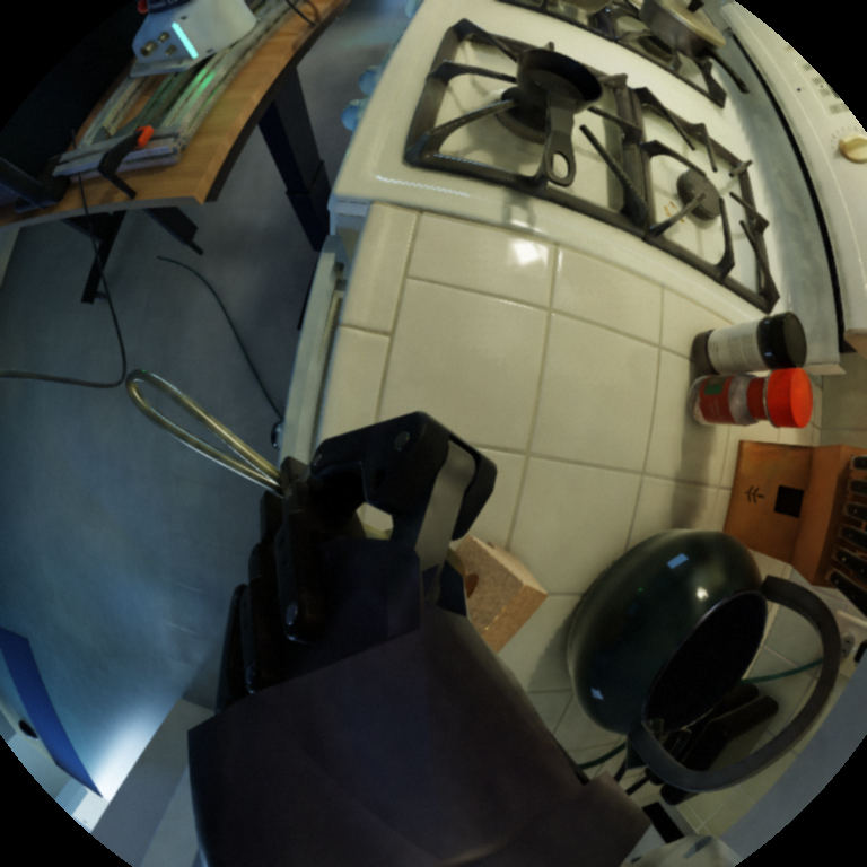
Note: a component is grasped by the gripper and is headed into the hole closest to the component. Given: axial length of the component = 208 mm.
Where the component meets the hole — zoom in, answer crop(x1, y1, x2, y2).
crop(350, 450, 550, 650)
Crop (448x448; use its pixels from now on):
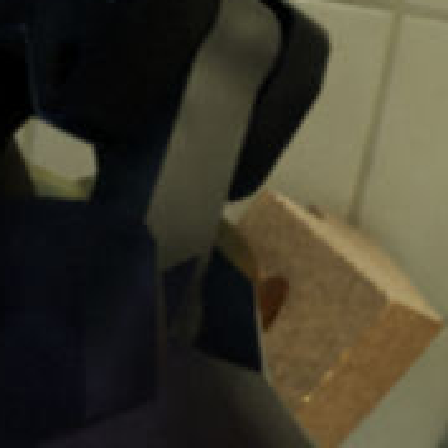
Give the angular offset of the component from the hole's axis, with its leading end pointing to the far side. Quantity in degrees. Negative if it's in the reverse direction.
-20
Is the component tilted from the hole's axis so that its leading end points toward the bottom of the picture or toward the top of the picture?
down
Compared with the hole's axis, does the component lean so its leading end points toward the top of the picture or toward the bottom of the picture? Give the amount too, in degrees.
down, 3 degrees
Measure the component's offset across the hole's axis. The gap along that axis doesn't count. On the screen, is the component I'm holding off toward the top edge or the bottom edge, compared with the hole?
top
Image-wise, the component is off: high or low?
High
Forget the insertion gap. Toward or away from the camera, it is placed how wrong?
Too much toward the camera
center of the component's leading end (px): (252, 295)
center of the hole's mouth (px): (242, 323)
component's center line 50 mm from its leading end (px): (89, 216)
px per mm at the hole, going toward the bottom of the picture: 3.7
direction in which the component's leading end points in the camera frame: [0.78, 0.54, 0.32]
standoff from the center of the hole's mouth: 5 mm
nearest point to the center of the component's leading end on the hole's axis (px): (230, 319)
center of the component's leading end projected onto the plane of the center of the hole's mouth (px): (263, 300)
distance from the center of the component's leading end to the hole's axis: 9 mm
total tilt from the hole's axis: 20 degrees
